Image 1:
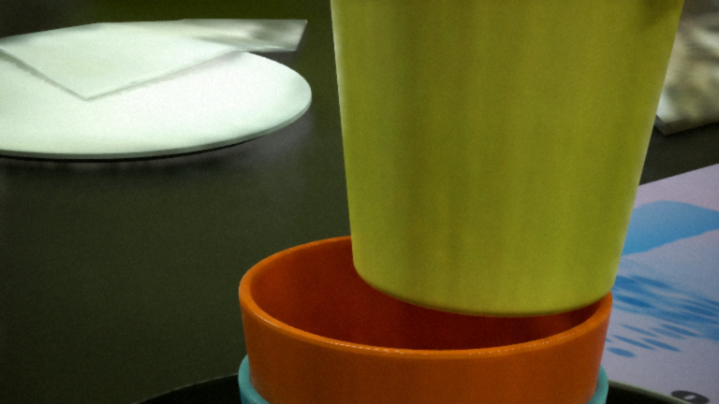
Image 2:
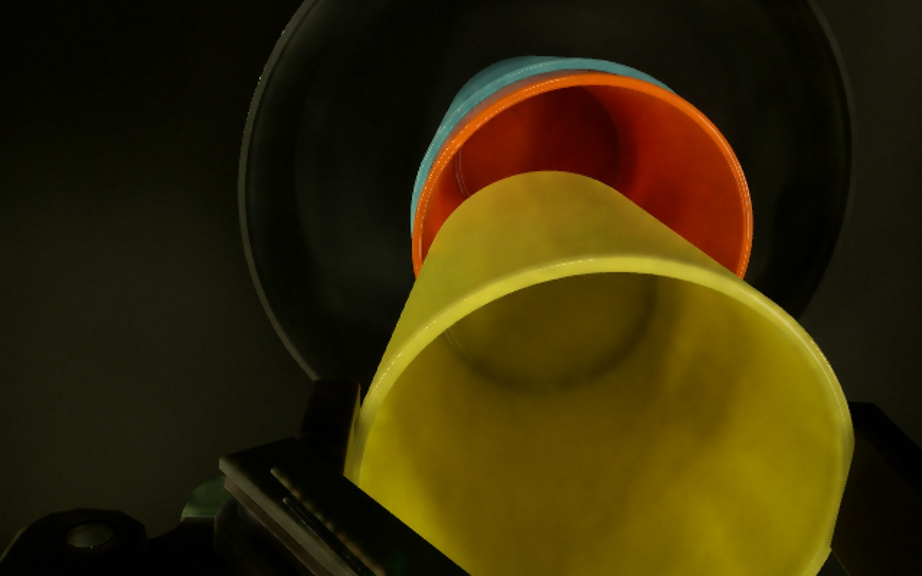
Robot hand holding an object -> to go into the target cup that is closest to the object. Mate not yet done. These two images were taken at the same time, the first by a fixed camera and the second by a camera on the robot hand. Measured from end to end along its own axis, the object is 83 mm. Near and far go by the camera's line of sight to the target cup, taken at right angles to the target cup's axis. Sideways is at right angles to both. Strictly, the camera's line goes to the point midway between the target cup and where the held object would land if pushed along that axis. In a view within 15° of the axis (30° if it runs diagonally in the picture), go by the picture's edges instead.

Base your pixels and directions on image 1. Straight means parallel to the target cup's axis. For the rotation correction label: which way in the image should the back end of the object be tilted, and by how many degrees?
Left, 2°
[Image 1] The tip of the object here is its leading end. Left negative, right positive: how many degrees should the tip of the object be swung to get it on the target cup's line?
2°
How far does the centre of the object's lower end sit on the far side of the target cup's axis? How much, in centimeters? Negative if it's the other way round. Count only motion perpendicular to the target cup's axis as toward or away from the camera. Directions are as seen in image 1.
0.42
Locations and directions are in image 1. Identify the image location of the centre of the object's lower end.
(483, 276)
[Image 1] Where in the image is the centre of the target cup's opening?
(425, 288)
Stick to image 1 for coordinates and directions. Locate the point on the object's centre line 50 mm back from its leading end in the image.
(501, 45)
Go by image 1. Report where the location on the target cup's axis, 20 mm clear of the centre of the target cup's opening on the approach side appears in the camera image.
(428, 196)
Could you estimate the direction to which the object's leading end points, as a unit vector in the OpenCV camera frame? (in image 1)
[-0.06, 0.95, 0.29]
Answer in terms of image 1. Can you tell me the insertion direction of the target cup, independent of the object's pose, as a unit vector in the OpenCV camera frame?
[-0.02, 0.95, 0.30]
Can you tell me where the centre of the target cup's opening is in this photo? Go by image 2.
(584, 246)
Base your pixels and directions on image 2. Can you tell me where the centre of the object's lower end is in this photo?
(542, 285)
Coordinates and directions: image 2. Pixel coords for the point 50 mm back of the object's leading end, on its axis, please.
(571, 390)
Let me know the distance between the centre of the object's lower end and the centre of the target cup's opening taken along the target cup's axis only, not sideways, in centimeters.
0.15 cm
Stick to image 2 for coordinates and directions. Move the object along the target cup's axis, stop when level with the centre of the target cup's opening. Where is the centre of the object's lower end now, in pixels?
(541, 282)
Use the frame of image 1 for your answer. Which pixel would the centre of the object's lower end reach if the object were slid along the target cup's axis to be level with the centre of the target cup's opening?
(483, 283)
